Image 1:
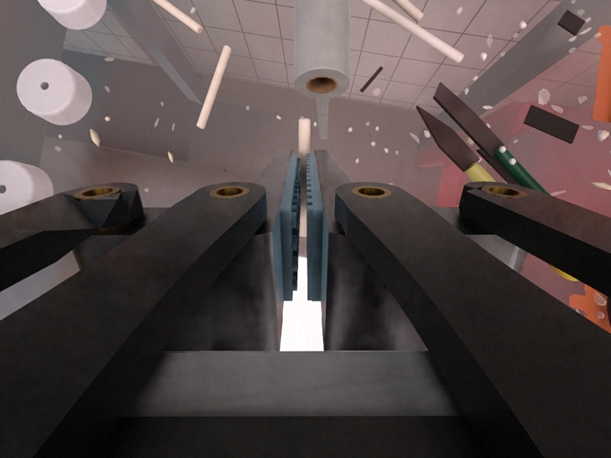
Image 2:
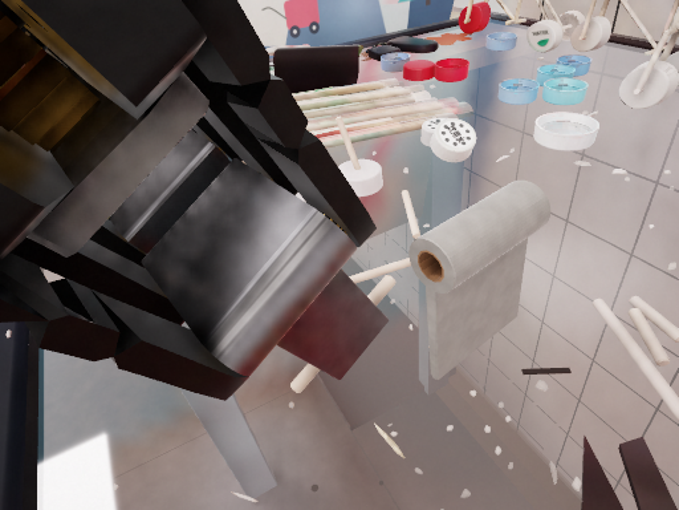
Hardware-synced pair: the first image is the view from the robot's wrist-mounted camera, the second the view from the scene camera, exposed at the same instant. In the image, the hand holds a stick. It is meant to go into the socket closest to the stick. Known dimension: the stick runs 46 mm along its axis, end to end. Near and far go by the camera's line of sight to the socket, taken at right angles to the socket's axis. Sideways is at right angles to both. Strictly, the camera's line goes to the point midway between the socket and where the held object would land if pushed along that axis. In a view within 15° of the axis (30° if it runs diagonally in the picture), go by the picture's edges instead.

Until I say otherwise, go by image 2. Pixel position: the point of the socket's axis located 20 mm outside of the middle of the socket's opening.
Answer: (383,296)
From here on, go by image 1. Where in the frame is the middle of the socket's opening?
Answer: (321,85)
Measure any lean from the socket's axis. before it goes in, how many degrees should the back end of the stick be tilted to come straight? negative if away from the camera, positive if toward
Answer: +26.6°
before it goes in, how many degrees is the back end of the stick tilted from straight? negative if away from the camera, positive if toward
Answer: -26.6°
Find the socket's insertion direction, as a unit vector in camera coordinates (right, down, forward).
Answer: [0.01, -1.00, 0.05]
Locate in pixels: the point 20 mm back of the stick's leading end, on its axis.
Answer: (303,174)
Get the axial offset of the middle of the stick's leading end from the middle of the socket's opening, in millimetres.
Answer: 11.1
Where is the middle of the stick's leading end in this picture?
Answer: (304,118)
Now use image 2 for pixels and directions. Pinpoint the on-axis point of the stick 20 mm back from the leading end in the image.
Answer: (350,325)
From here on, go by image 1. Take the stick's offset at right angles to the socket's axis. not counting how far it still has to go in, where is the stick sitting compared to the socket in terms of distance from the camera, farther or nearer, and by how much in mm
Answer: farther, 1.9 mm
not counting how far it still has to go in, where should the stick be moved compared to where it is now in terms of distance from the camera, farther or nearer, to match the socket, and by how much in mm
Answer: nearer, 1.9 mm
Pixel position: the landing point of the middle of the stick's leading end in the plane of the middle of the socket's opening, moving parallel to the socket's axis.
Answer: (304,88)
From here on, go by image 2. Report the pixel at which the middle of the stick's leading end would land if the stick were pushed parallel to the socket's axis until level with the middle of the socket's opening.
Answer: (416,262)
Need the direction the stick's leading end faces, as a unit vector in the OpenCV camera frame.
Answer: [0.67, -0.74, 0.11]
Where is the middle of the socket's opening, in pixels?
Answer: (430,266)
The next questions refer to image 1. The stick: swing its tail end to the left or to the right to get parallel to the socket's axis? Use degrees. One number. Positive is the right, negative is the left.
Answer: 0.9
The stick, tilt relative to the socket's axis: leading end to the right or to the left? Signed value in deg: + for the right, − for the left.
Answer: 0.9
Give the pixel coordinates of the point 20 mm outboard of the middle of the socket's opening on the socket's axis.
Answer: (321,141)
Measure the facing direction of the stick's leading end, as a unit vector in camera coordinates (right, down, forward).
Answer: [0.01, -0.92, -0.40]
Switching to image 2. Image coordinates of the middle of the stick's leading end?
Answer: (391,278)
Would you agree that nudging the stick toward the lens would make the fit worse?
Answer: No
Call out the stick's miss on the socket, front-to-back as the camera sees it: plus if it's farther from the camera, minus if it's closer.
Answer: +5.4 mm
